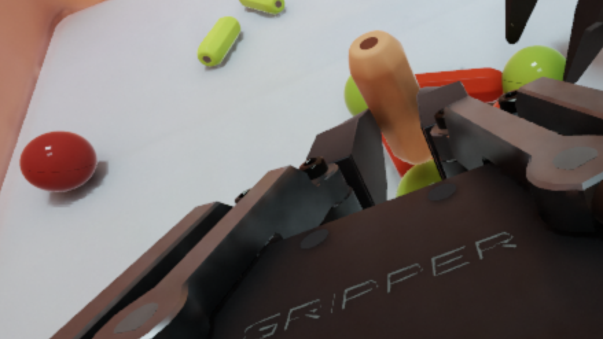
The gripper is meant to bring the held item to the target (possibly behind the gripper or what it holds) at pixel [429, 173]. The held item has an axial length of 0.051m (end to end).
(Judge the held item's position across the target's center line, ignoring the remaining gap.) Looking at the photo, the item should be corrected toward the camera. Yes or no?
Yes
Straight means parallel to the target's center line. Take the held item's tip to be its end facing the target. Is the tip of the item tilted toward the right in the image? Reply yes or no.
yes
